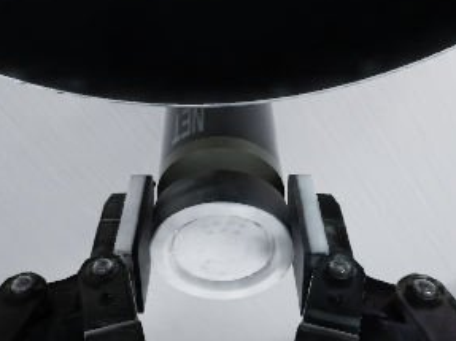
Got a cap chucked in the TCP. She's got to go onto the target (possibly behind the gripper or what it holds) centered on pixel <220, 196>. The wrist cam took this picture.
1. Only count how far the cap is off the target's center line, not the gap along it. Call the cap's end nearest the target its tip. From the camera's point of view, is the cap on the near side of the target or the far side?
The near side.
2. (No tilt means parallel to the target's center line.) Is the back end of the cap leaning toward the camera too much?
No
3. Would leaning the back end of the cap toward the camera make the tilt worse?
No
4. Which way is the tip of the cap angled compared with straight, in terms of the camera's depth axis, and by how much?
Toward the camera, 2°
